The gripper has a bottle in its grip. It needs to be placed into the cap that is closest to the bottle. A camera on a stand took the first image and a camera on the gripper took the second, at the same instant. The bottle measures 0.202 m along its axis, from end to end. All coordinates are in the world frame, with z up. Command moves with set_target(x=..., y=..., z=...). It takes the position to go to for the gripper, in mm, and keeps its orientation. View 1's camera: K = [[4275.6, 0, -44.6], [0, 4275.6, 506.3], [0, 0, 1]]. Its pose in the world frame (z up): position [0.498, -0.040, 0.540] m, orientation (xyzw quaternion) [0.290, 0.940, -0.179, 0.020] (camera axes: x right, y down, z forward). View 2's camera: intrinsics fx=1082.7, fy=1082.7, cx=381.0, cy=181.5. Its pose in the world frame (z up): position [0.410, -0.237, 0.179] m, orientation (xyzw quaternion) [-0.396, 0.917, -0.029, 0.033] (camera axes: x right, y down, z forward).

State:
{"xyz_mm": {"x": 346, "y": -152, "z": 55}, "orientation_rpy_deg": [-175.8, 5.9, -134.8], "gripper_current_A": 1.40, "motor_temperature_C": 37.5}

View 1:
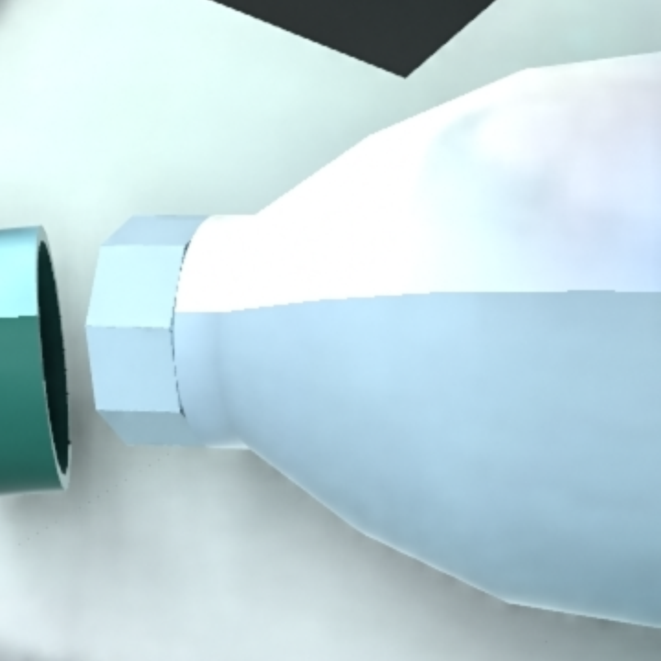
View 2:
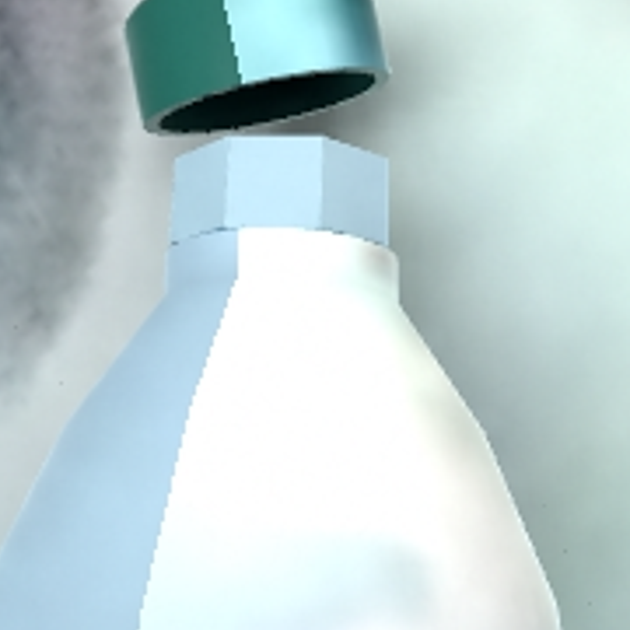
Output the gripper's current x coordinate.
346
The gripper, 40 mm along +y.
set_target(x=346, y=-112, z=55)
